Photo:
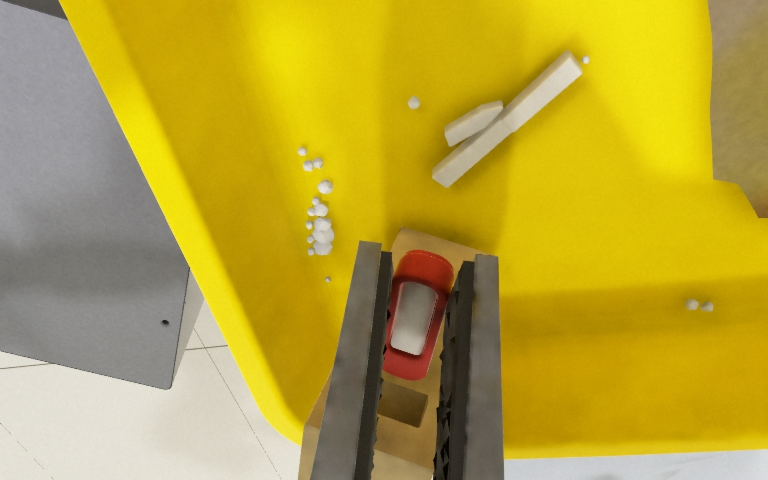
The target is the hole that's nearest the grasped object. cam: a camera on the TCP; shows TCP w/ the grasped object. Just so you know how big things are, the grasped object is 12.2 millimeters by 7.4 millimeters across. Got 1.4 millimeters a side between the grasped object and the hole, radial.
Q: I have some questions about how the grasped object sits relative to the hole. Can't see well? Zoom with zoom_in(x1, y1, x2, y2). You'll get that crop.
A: zoom_in(290, 200, 550, 460)
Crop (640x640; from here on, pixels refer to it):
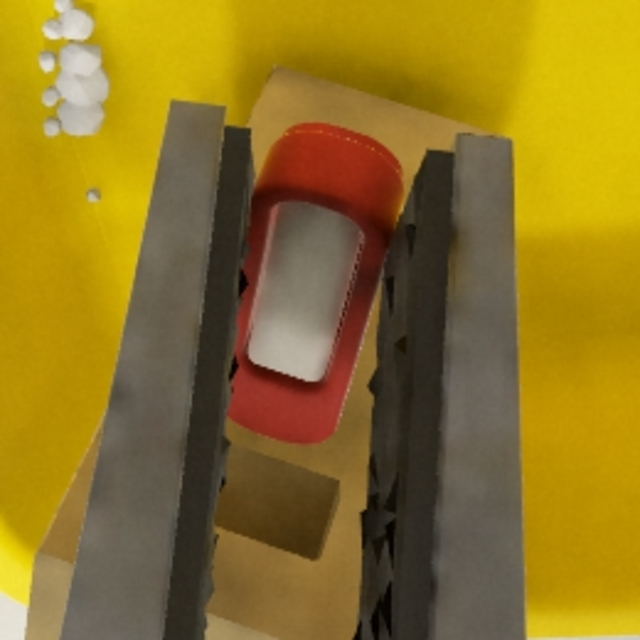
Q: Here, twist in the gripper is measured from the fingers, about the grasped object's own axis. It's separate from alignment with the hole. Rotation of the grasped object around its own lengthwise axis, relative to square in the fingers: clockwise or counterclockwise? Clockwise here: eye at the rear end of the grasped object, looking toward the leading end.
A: clockwise
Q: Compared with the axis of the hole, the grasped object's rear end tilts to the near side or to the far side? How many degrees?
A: 9° to the near side
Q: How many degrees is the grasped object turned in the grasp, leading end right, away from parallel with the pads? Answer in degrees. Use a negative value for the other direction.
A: -2
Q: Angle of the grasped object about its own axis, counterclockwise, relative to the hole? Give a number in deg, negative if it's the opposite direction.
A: 2
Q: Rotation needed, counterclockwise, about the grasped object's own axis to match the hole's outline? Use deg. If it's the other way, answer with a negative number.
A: -2
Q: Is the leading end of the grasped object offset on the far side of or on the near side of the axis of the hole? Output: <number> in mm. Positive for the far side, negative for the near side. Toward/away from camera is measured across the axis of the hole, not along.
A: 1.8
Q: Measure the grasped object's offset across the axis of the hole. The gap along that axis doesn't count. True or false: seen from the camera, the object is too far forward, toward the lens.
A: False
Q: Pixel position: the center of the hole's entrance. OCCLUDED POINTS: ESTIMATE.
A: (260, 496)
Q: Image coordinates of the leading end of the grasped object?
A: (277, 407)
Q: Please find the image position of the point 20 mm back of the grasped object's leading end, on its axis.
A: (305, 290)
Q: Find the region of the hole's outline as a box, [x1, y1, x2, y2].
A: [173, 433, 345, 563]
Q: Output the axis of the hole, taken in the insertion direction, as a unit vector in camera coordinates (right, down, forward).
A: [-0.14, 0.75, 0.65]
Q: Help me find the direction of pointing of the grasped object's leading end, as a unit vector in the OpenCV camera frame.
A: [-0.10, 0.64, 0.76]
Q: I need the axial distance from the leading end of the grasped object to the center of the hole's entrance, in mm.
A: 11.8
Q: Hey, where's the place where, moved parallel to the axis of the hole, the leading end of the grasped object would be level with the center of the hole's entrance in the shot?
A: (259, 481)
